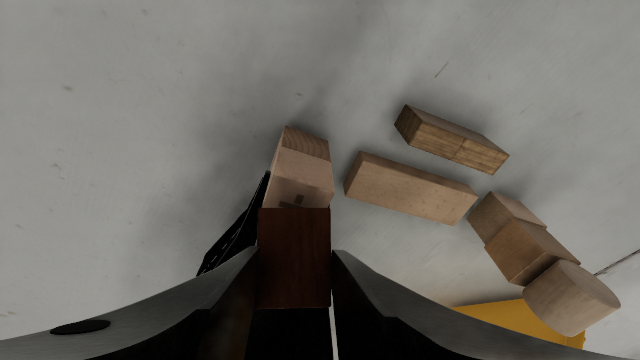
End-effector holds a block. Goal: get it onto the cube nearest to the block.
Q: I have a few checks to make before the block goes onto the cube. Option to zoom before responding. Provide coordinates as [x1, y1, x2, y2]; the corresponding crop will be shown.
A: [210, 110, 410, 310]
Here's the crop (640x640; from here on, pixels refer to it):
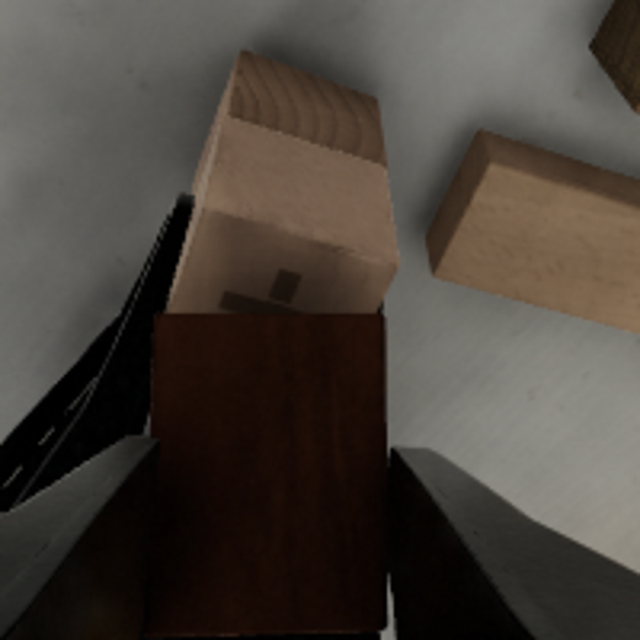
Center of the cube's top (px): (273, 313)
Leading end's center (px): (271, 386)
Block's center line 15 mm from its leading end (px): (268, 476)
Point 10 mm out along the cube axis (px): (270, 358)
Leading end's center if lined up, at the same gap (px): (269, 382)
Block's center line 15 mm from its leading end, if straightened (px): (266, 472)
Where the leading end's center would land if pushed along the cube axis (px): (275, 317)
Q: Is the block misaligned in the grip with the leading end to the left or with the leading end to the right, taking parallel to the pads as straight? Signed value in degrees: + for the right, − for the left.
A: -1
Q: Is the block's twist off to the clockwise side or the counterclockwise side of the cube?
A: counterclockwise
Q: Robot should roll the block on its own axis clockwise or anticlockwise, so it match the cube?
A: clockwise
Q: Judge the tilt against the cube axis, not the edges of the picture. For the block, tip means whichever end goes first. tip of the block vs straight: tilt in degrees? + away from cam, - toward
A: -3°
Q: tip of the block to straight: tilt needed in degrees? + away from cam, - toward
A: +3°
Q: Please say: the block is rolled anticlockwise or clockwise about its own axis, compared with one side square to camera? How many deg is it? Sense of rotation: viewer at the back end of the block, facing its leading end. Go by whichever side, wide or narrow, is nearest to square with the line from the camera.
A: Anticlockwise, 1°
